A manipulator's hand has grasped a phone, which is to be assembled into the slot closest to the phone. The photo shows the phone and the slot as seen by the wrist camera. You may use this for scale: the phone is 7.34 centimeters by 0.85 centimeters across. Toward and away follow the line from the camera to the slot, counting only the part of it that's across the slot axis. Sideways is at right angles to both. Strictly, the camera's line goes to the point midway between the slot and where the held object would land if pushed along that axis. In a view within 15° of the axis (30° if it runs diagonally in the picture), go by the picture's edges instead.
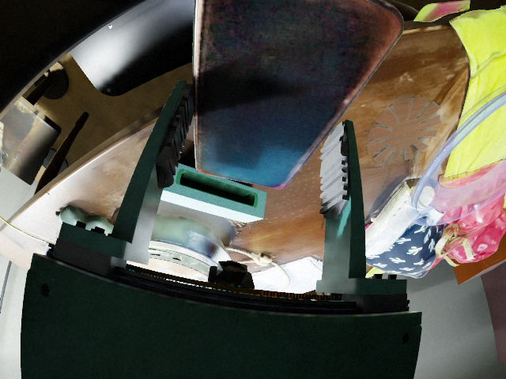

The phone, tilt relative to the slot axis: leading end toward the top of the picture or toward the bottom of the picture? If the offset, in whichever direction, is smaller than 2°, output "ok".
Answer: Down
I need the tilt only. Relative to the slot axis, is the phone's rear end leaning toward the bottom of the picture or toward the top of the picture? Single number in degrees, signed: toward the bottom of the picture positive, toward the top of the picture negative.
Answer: -17
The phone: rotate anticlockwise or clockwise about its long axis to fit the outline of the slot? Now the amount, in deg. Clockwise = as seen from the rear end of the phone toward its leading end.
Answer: Anticlockwise, 1°
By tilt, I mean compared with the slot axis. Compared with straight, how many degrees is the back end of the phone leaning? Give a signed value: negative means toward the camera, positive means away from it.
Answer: -12°
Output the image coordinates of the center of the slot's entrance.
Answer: [219, 189]
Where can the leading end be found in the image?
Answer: [240, 177]
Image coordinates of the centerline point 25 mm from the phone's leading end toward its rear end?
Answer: [245, 163]
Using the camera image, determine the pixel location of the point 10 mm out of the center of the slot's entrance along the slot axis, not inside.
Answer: [223, 186]
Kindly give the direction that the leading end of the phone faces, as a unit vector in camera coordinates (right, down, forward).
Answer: [-0.18, 0.37, 0.91]
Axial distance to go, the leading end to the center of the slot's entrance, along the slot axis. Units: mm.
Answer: 43 mm
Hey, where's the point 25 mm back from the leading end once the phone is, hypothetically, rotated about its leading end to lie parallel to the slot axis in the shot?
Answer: [256, 169]
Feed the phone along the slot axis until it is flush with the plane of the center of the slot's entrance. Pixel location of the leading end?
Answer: [220, 189]
